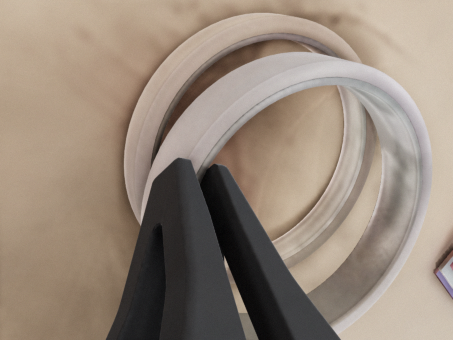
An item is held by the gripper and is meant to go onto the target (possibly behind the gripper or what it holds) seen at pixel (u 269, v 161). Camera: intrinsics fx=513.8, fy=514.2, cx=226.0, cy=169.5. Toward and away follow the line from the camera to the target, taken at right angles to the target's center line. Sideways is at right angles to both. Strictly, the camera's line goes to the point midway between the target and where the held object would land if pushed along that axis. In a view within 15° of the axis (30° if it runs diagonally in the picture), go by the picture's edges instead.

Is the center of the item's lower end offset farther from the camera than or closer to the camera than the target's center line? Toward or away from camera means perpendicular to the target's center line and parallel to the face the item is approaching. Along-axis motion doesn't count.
Farther
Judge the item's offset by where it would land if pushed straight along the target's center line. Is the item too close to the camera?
No.
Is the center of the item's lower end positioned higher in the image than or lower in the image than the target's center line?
Lower
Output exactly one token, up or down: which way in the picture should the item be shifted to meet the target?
up
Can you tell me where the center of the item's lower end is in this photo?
(282, 201)
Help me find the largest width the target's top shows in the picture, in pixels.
283 px
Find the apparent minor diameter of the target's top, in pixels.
225 px
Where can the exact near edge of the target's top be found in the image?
(161, 86)
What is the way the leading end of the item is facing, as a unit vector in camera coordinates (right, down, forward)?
[-0.45, -0.33, 0.83]
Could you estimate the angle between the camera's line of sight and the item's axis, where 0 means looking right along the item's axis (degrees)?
41 deg
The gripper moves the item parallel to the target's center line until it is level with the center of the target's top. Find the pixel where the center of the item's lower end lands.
(275, 196)
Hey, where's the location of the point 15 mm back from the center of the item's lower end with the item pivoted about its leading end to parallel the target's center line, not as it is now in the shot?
(310, 221)
